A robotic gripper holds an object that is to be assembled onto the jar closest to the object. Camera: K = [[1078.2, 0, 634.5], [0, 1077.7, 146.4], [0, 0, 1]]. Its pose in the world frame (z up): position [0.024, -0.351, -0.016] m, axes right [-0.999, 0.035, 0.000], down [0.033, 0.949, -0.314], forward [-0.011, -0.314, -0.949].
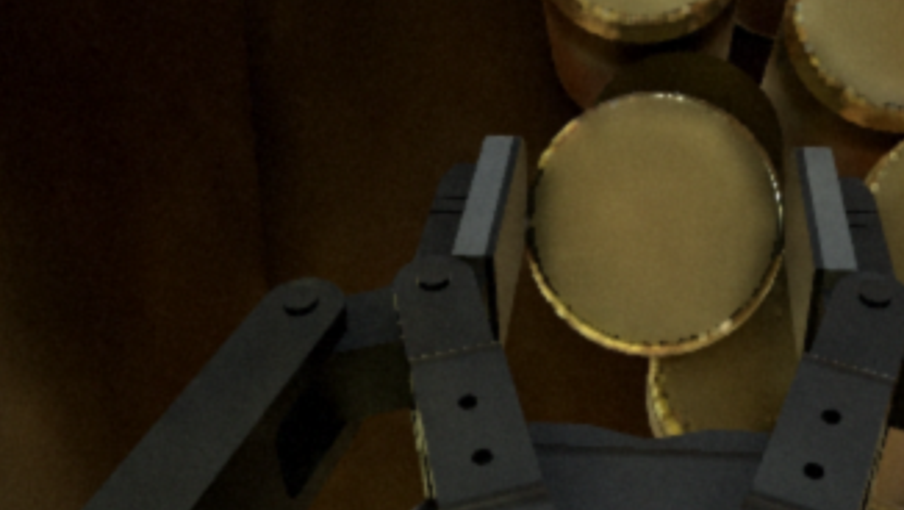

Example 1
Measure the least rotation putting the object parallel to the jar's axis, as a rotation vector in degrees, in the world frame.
[9, -1, 0]
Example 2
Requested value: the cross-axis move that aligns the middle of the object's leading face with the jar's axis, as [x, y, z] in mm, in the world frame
[-7.4, -21.5, 0.0]
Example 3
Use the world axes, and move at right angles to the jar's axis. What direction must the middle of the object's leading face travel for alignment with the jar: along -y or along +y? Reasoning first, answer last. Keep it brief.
Move right ≈ 4.1 mm, along [-0.99, 0.15, 0.00]
Move farther from the camera ≈ 22.3 mm, along [-0.15, -0.99, 0.00]
y: 4.1 × 0.15 + 22.3 × -0.99 = -21.5 mm
Answer: -y
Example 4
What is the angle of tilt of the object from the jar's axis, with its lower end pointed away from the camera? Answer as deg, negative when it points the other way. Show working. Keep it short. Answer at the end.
Lower end at (654, 224)
10 mm back along its center line: (654, 219)
If it were straight, that would be at (655, 211)
The difference has a component of 8.1 px closer to the camera
At about 5.14 px/mm, that's 8.1 / 5.14 = 1.6 mm
Its top leans asin(1.6 / 10) = 9° that way, so its lower end points farther from the camera
Answer: +9
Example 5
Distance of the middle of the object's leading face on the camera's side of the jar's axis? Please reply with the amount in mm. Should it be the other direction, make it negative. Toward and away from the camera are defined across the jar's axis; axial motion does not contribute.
+22.3
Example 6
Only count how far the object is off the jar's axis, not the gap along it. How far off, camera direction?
22.3 mm too close to the camera.
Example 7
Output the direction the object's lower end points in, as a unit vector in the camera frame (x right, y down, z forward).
[0.01, 0.16, 0.99]
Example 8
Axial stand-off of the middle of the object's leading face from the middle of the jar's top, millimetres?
14.3 mm
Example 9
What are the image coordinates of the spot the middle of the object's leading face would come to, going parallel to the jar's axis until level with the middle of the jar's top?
(653, 240)
